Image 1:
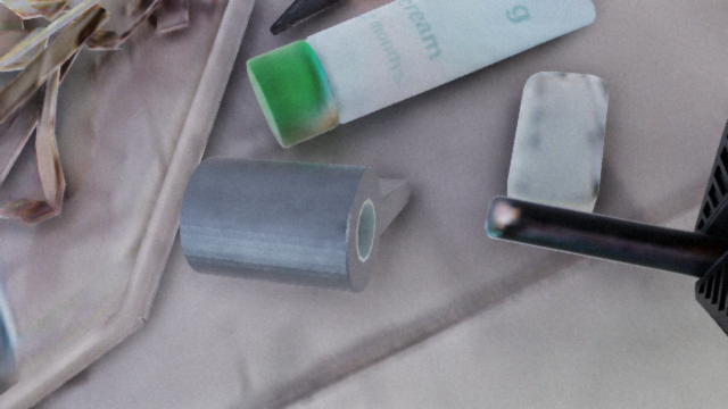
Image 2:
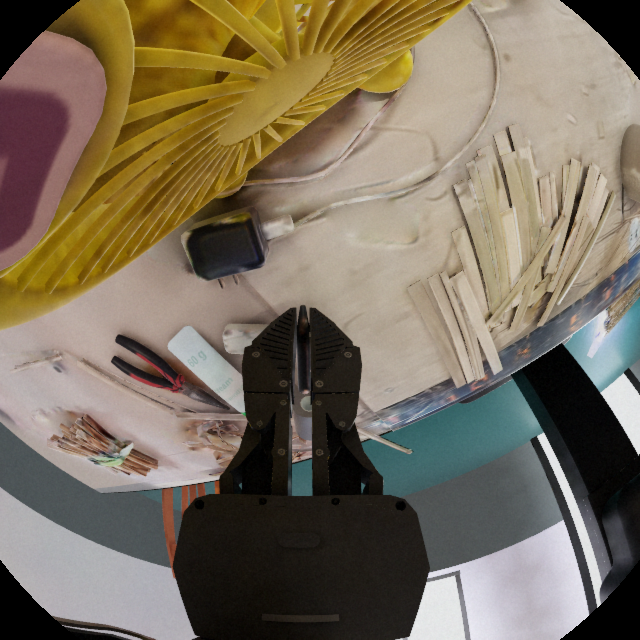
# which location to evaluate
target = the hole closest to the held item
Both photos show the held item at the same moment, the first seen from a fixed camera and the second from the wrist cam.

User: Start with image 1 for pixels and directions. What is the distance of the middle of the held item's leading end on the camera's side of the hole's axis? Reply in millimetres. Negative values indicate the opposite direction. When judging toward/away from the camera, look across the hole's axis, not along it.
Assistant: +6.5

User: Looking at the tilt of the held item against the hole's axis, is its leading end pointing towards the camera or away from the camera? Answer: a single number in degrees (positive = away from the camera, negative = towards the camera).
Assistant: -10

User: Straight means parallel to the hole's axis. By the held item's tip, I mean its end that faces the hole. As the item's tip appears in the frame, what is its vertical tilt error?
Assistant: Tip tilted up

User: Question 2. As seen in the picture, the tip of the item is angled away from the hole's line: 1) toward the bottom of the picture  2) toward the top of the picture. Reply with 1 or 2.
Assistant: 2

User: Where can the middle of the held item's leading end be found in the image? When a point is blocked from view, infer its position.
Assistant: (488, 215)

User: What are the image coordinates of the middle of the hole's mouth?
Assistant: (366, 230)

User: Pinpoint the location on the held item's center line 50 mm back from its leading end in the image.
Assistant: (712, 258)

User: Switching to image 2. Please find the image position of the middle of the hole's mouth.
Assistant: (309, 403)

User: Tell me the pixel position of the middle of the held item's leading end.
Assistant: (304, 390)

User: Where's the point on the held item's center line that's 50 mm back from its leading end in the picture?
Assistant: (303, 338)

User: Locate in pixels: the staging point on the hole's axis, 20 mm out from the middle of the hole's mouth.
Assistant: (308, 390)

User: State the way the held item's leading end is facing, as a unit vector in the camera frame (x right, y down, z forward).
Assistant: [-0.01, 0.91, 0.42]

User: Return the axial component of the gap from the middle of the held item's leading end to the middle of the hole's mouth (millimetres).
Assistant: 30.3 mm

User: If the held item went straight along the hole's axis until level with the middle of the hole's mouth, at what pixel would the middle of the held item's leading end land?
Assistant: (305, 411)

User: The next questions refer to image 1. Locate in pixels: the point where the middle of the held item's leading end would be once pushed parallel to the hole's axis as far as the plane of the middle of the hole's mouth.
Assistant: (362, 204)

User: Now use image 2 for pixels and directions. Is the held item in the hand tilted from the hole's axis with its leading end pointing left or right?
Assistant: left

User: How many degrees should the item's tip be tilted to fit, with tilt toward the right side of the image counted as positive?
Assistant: 2°
